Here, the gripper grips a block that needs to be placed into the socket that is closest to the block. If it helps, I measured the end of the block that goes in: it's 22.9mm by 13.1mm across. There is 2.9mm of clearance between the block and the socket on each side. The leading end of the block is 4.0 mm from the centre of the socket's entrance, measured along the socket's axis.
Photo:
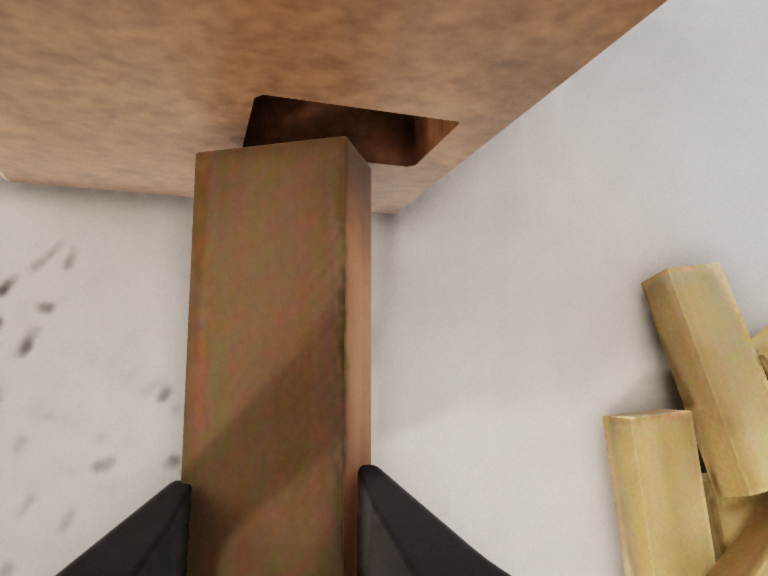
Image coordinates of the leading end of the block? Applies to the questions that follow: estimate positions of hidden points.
(286, 159)

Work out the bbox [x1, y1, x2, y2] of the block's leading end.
[194, 134, 372, 180]

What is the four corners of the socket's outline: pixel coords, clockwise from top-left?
(255, 93), (461, 122), (412, 167), (241, 148)

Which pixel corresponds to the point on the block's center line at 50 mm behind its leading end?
(281, 518)

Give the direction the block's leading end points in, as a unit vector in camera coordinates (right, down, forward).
[-0.01, -0.99, 0.16]

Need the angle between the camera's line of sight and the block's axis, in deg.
69 degrees

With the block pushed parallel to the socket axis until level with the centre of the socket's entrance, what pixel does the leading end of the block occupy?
(287, 133)

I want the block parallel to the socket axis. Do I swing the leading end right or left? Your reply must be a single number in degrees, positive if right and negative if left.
0

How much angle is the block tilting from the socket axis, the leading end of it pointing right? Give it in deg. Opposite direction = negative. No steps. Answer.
0

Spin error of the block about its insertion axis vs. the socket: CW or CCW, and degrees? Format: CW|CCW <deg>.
CCW 32

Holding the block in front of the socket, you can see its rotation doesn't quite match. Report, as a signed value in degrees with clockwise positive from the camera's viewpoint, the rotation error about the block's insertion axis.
-32 degrees

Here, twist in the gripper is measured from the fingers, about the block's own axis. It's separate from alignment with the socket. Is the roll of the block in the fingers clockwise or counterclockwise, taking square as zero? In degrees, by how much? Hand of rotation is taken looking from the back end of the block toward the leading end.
Counterclockwise, 23 degrees

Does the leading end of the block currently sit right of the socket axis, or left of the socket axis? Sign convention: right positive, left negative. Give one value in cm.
-0.87

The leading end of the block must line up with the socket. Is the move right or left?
Right

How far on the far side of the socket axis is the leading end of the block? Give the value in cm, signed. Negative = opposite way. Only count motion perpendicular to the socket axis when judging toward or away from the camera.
-0.01
